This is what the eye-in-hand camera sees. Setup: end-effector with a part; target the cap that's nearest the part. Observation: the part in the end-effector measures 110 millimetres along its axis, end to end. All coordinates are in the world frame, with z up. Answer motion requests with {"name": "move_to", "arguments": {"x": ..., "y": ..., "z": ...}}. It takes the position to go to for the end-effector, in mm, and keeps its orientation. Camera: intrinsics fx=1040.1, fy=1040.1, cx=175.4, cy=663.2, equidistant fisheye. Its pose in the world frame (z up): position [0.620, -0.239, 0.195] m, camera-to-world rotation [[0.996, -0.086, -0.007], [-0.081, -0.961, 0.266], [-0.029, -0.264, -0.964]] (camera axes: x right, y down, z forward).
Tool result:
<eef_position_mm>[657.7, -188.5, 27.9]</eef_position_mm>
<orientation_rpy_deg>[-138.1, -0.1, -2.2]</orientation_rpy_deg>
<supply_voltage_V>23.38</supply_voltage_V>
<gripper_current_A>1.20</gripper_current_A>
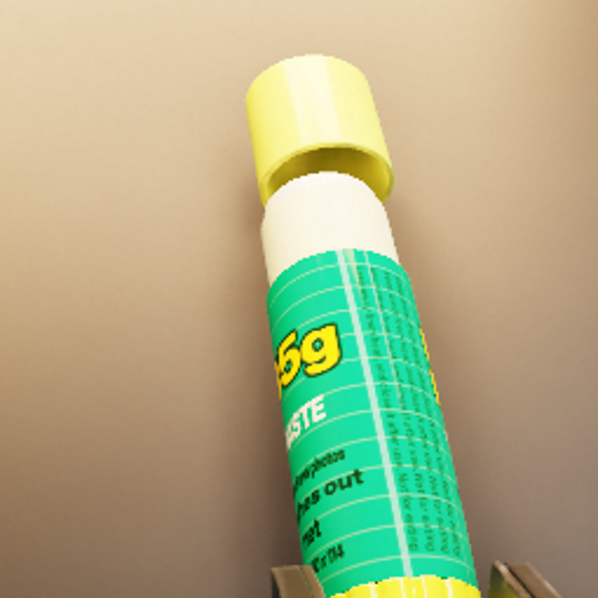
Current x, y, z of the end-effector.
[657.7, -188.5, 27.9]
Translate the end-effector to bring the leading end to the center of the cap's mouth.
{"name": "move_to", "arguments": {"x": 660.7, "y": -179.8, "z": 25.6}}
